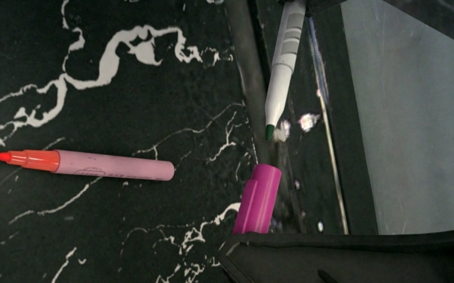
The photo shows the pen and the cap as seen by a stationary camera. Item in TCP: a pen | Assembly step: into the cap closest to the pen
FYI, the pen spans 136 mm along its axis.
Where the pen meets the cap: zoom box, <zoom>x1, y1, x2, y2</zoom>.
<zoom>170, 50, 320, 200</zoom>
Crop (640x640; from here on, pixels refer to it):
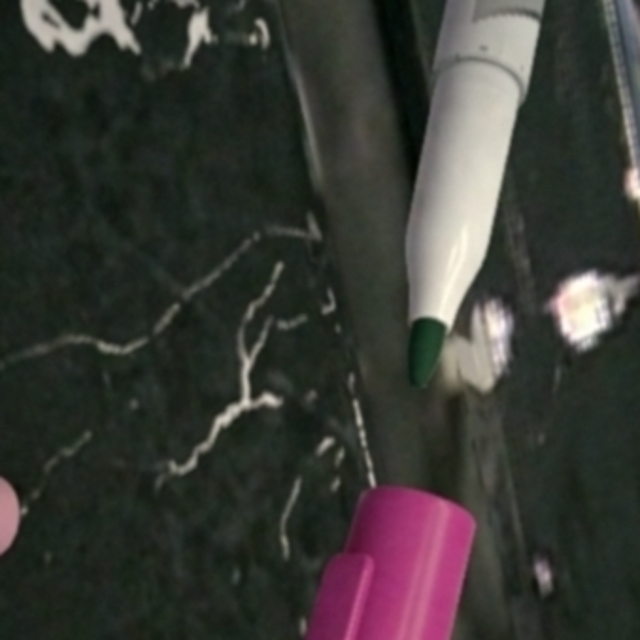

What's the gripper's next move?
Swing the pen's rear end 3° to the right and 8° nearer to the camera, pivoting on its leading end. Shift the pen 2.9 mm to the right and 3.3 mm nearer to the camera. Then guide it straight in.

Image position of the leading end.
[416, 387]

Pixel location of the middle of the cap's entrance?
[417, 510]

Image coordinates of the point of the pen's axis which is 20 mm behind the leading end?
[451, 215]

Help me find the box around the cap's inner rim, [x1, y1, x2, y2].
[369, 489, 467, 529]

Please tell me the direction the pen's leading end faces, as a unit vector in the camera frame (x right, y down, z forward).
[-0.21, 0.85, -0.48]

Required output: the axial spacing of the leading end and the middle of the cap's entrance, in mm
12.9

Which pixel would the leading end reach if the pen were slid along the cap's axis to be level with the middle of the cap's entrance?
[384, 513]

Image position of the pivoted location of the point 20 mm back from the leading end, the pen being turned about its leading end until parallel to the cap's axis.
[464, 202]

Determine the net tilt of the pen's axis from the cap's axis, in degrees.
9

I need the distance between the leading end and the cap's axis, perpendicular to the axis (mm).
4.4
